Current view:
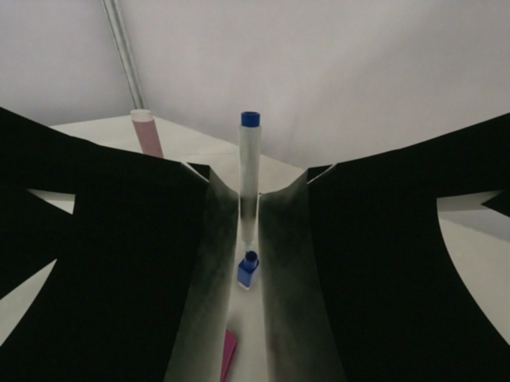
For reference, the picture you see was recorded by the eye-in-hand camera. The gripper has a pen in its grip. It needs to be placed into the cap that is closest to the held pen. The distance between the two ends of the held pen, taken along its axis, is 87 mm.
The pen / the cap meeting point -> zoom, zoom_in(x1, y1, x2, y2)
zoom_in(190, 210, 290, 310)
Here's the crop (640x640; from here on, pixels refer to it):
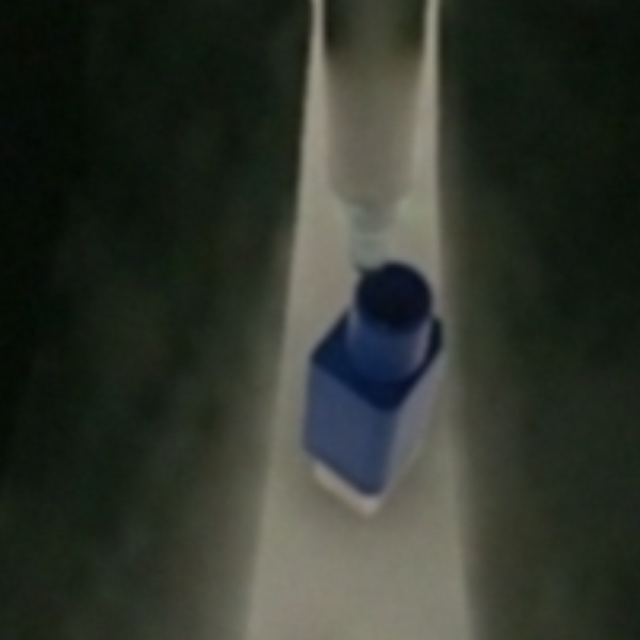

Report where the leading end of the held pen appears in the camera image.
[368, 270]

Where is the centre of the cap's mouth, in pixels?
[393, 295]

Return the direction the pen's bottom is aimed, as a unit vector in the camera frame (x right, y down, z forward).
[-0.04, 0.83, 0.56]

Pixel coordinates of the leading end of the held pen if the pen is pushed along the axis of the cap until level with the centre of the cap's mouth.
[364, 296]

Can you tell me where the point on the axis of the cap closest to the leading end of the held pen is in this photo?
[398, 269]

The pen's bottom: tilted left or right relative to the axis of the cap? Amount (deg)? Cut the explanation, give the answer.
4 deg right

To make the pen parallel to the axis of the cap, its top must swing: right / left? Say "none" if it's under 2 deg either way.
Right

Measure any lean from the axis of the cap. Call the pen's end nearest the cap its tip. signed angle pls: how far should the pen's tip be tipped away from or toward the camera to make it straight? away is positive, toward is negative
+3°

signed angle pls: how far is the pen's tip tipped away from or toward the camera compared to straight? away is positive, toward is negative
-3°

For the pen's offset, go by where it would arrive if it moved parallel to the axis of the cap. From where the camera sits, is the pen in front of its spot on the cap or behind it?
in front

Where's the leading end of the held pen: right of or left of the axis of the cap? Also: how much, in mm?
3.1 mm left

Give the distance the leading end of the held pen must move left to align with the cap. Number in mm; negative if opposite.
-3.1

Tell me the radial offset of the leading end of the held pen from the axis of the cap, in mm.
3.2
